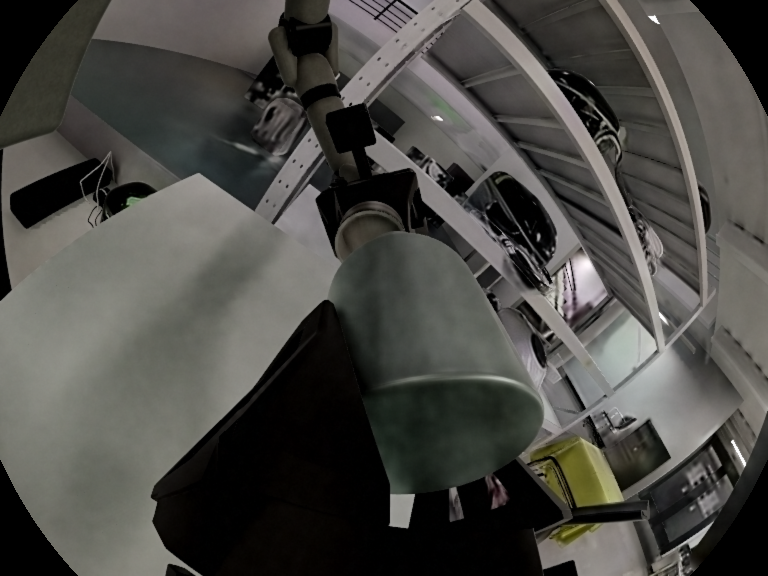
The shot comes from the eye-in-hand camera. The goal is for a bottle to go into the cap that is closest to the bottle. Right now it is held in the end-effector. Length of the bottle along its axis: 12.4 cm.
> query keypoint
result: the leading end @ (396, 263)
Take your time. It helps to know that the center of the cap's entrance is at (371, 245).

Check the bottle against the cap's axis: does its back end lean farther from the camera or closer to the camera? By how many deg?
0 deg
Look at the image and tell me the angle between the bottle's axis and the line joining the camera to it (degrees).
26 deg
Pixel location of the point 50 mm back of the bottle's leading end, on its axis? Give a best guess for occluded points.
(403, 309)
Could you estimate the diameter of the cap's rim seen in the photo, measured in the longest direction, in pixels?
66 px
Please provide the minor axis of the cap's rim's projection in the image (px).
61 px
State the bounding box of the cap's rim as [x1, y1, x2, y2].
[337, 213, 404, 274]
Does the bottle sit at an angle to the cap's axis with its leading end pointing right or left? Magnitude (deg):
left, 1 deg
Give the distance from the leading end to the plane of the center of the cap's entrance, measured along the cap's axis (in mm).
28 mm
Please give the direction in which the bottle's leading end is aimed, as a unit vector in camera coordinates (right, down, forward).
[-0.03, -0.51, 0.86]
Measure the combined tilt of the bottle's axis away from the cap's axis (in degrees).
1 deg
